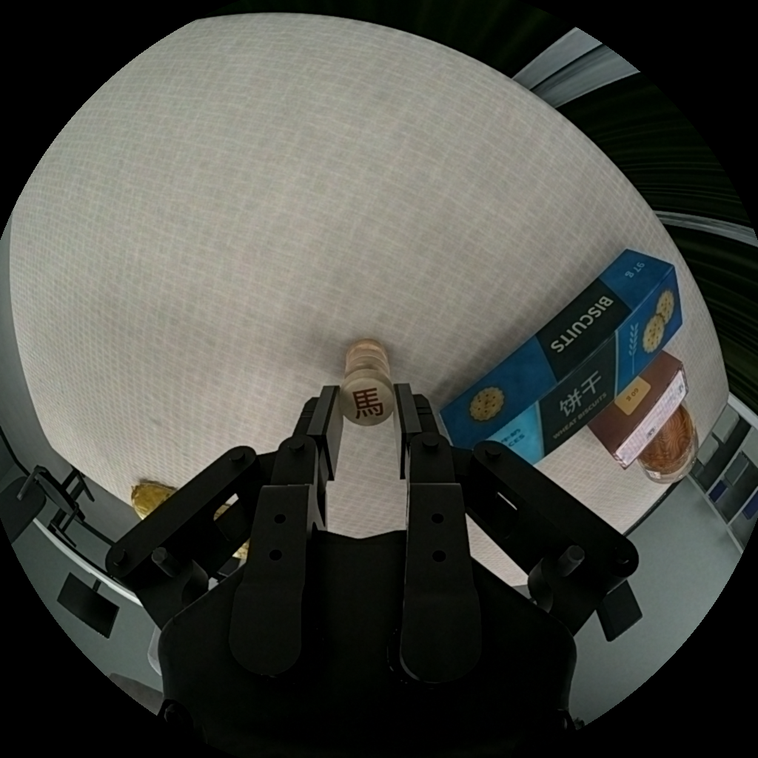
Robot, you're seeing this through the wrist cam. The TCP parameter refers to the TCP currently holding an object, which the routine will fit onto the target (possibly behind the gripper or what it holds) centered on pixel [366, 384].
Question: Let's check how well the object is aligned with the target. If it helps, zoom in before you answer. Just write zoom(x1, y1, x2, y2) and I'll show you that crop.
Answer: zoom(290, 330, 420, 460)
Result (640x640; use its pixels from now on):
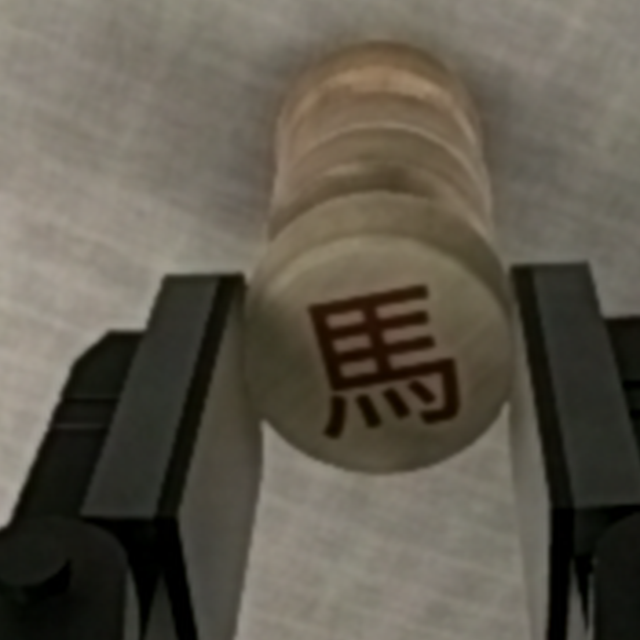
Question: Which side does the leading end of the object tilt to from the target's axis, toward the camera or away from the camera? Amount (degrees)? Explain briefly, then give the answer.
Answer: Leading end at (381, 307)
10 mm back along its center line: (379, 362)
If it were straight, that would be at (379, 366)
The difference has a component of 4.0 px toward the camera
At about 9.57 px/mm, that's 4.0 / 9.57 = 0.4 mm
Its rear end leans asin(0.4 / 10) = 2° that way, so its leading end points away from the camera
Answer: away, 2°
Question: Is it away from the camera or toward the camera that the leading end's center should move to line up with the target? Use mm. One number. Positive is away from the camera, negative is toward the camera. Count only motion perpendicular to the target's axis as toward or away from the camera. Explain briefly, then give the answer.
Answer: Leading end at (381, 307), target at (378, 267)
Gap along the axis ≈ 17.6 mm
Pushed straight on, it lands at (383, 219)
Its miss has a component of 47.9 px toward the camera
Scale that way ≈ 8.33 px/mm
Offset = 47.9 / 8.33 = 5.8 mm
Answer: 5.8
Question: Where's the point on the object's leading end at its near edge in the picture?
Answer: (384, 186)
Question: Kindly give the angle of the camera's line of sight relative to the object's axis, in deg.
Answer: 29°
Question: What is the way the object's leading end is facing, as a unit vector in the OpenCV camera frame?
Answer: [-0.02, -0.44, 0.90]
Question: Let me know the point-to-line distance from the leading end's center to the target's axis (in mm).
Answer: 5.8 mm
